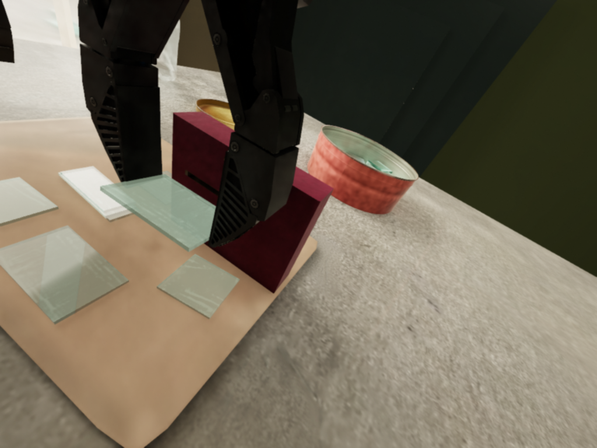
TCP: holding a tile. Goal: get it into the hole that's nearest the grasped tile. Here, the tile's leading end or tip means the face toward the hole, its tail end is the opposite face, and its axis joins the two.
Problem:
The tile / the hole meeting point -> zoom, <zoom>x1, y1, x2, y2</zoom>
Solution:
<zoom>100, 130, 300, 330</zoom>
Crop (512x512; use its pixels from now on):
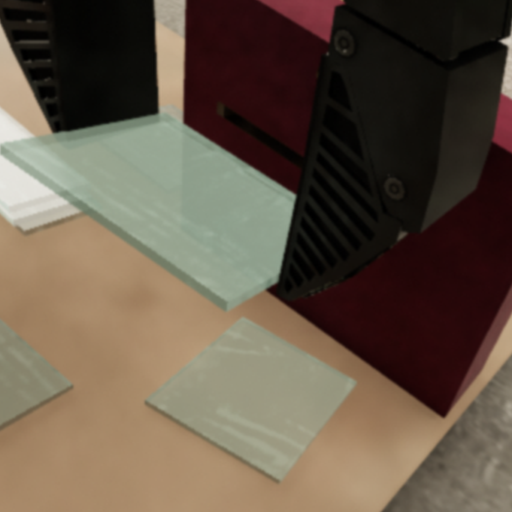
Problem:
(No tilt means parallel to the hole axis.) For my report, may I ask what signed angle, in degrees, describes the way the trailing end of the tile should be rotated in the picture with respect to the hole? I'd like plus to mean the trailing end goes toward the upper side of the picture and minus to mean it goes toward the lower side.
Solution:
-3°
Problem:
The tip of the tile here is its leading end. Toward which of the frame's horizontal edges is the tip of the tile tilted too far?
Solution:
Toward the bottom edge
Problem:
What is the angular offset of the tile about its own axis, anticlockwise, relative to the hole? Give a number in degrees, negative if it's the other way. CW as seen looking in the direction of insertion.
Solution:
1
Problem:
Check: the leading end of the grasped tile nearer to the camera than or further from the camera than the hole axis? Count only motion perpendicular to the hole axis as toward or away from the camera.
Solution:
Nearer
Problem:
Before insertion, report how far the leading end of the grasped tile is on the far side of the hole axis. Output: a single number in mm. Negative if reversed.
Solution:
-4.3
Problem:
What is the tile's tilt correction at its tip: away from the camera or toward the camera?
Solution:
The tip needs 5° toward the camera.
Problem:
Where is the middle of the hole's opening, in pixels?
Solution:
(305, 165)
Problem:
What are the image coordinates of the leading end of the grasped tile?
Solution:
(255, 174)
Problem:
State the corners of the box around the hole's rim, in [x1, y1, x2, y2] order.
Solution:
[223, 105, 395, 228]
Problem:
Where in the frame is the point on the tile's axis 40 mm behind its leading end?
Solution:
(126, 218)
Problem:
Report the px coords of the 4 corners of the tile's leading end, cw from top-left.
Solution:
(165, 112), (353, 231), (350, 239), (164, 121)
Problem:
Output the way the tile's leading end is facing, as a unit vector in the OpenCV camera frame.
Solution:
[0.38, -0.36, 0.85]
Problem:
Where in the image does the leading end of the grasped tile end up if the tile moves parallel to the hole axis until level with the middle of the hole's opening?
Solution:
(308, 151)
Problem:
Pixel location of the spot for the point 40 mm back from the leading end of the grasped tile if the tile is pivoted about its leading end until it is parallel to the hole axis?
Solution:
(123, 228)
